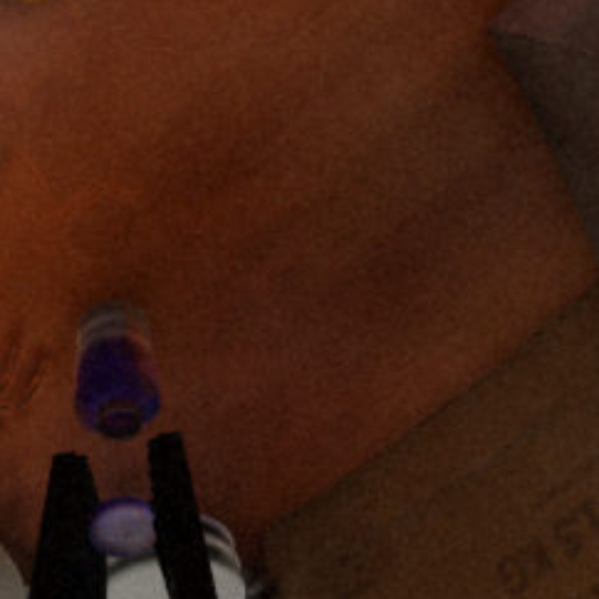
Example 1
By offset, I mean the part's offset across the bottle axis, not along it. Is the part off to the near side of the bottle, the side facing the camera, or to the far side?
far

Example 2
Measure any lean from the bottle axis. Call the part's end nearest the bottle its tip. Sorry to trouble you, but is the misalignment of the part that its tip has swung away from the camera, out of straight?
Yes
